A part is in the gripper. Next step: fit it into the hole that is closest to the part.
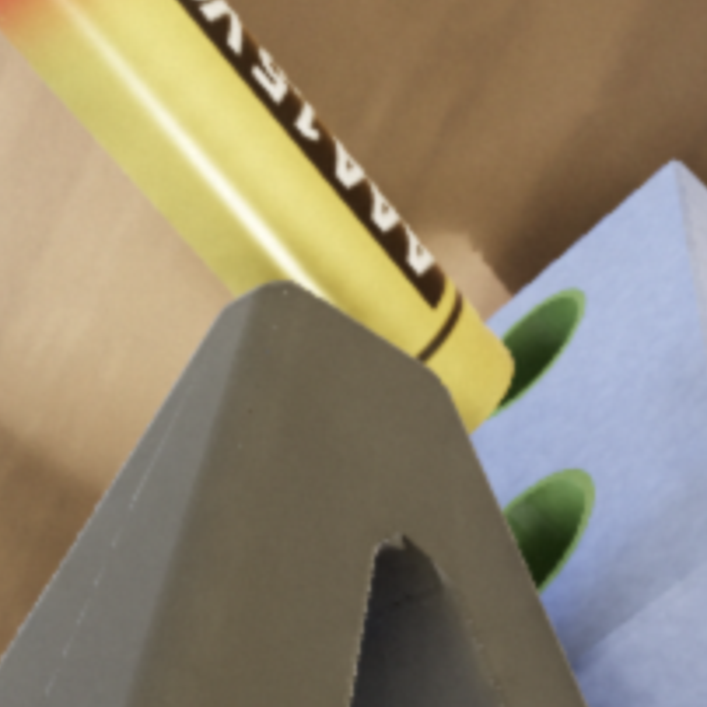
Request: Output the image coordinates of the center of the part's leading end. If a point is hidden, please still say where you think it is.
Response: (455, 418)

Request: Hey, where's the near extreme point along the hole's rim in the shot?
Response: (545, 580)

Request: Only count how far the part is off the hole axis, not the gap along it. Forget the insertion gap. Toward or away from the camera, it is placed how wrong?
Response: Too far away from the camera

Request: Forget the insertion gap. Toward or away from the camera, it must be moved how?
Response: Toward the camera

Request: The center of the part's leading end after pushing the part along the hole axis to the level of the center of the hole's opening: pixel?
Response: (550, 502)

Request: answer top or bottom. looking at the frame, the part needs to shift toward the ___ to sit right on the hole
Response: bottom

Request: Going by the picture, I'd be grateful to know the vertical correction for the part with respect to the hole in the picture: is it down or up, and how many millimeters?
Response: Down, 3.7 mm

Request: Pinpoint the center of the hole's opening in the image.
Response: (516, 553)

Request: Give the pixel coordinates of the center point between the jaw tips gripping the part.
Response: (338, 331)

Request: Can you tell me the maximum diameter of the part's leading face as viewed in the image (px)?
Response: 167

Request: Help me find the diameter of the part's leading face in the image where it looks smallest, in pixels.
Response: 74

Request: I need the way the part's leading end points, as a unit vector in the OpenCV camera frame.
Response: [0.59, 0.71, 0.39]

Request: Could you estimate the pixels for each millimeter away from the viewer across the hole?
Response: 6.5

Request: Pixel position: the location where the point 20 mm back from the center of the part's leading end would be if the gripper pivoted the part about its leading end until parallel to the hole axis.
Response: (212, 203)

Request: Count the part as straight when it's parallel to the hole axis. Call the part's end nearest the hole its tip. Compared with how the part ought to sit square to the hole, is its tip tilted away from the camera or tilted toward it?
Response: Away from the camera

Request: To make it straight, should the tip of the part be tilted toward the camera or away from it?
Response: The tip should be tilted 8° toward the camera.

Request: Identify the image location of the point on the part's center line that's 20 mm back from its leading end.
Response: (251, 177)

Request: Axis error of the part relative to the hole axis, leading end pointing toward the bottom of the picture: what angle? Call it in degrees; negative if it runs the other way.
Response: +7

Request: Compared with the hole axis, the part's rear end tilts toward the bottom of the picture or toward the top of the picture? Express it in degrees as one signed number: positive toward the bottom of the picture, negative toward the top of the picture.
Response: -7

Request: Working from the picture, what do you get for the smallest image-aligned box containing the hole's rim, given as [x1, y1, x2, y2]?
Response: [451, 479, 585, 630]
